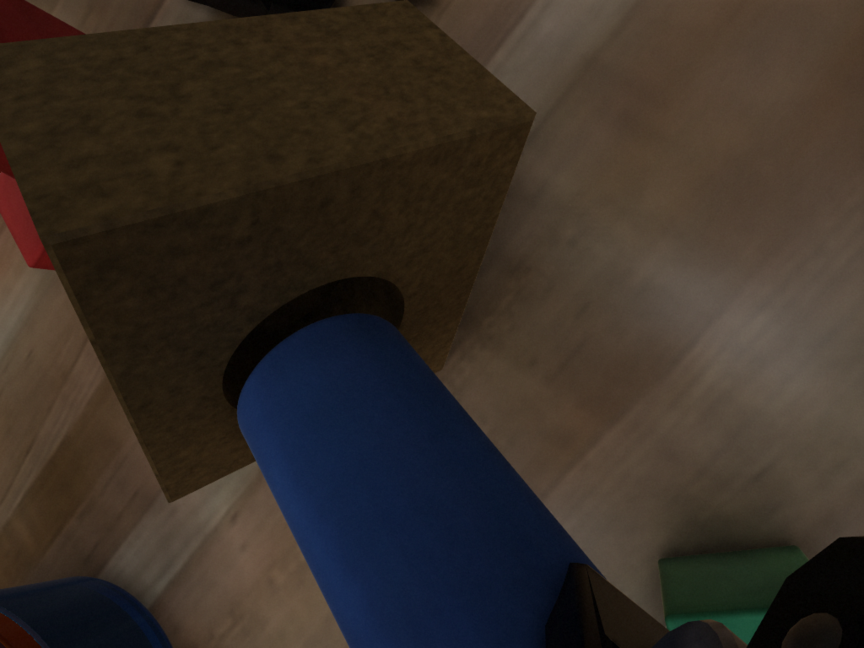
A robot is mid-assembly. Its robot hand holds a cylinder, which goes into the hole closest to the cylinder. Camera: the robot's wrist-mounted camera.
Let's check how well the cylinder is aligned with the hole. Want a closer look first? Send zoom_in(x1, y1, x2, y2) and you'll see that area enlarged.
zoom_in(110, 138, 620, 648)
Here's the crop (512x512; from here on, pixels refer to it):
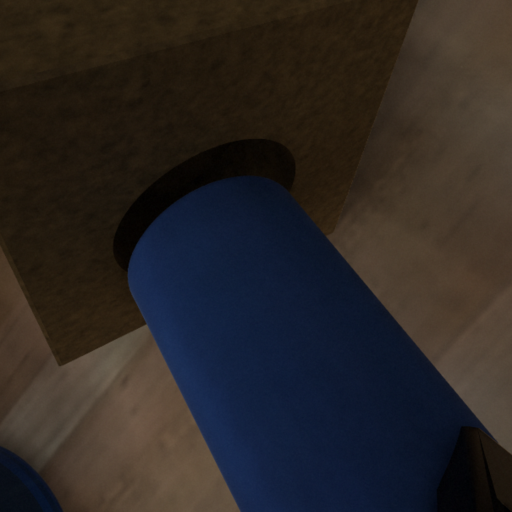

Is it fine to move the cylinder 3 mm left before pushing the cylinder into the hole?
No. That move goes the wrong way. Tilt the cylinder's tail end 10 degrees farther from the camera, pivoting on its leading end. Move the cylinder 3 mm right. Then guide it straight in.

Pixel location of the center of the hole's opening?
(211, 212)

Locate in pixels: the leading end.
(215, 245)

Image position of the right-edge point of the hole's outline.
(294, 160)

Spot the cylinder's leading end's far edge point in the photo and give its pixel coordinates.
(242, 284)

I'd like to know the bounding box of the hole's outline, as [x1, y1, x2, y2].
[113, 139, 295, 277]

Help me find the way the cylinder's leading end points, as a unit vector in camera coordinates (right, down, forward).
[-0.55, -0.61, 0.57]

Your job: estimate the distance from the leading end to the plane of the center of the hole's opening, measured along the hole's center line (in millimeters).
7 mm

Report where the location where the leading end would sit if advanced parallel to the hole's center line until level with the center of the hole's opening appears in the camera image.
(199, 220)
